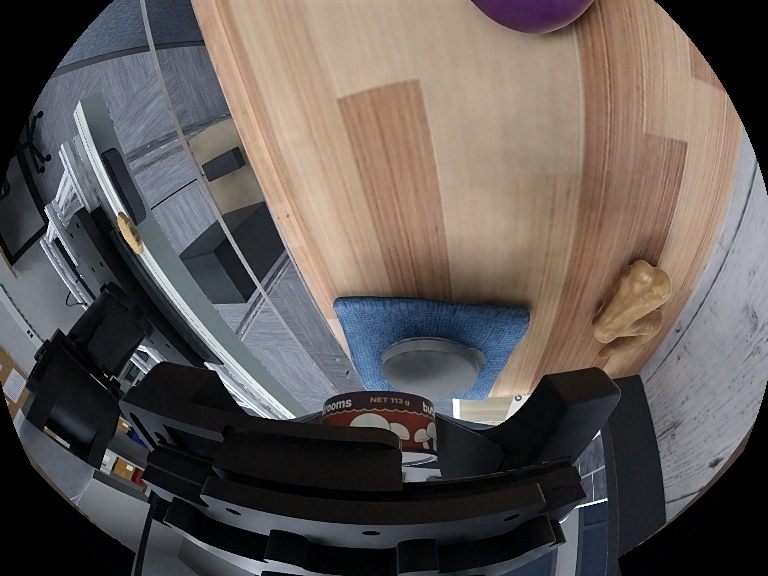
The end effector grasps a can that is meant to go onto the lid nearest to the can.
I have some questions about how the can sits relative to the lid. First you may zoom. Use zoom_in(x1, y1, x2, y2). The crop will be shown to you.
zoom_in(250, 220, 560, 530)
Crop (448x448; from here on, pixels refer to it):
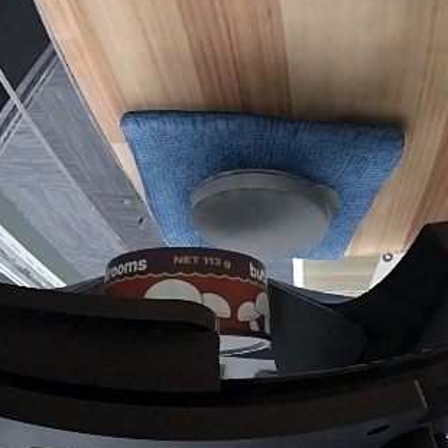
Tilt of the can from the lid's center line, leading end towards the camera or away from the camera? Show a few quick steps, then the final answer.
If it were straight, the can would be seen about 69° from end-on
It's seen about 72° from end-on
Its rear end leans 72 - 69 = 3° away from the camera, so its leading end points towards the camera
=> Towards
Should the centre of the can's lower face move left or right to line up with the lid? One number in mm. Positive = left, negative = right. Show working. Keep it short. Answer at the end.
Leading end at [185, 276], lid at [259, 228]
Gap along the axis ≈ 27.8 mm
Pushed straight on, it lands at [198, 219]
Its miss has a component of 61.8 px left
Scale that way ≈ 2.25 px/mm
Offset = 61.8 / 2.25 = 27.5 mm
=> -27.5
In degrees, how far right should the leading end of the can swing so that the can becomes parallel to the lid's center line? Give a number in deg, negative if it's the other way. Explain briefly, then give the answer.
Leading end at [185, 276]
10 mm back along its center line: [185, 298]
If it were straight, that would be at [181, 298]
The difference has a component of 4.6 px right
At about 2.51 px/mm, that's 4.6 / 2.51 = 1.8 mm
Its rear end leans asin(1.8 / 10) = 10° that way, so its leading end points left
=> +10
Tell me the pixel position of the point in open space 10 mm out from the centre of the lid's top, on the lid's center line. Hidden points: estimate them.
[256, 248]
